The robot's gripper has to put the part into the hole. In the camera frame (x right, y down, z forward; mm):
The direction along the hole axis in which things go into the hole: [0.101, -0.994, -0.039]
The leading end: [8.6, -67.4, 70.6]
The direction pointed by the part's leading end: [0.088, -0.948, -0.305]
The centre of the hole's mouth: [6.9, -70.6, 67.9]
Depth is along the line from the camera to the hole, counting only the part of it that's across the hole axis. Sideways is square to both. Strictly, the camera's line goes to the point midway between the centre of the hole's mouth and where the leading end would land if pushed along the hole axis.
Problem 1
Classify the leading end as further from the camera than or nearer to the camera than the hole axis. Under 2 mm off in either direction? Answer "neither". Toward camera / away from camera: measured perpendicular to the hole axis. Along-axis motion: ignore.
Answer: Further
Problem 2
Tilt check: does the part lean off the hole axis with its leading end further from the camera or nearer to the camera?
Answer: Nearer
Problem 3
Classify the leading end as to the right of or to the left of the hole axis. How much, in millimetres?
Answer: Right, 1.9 mm
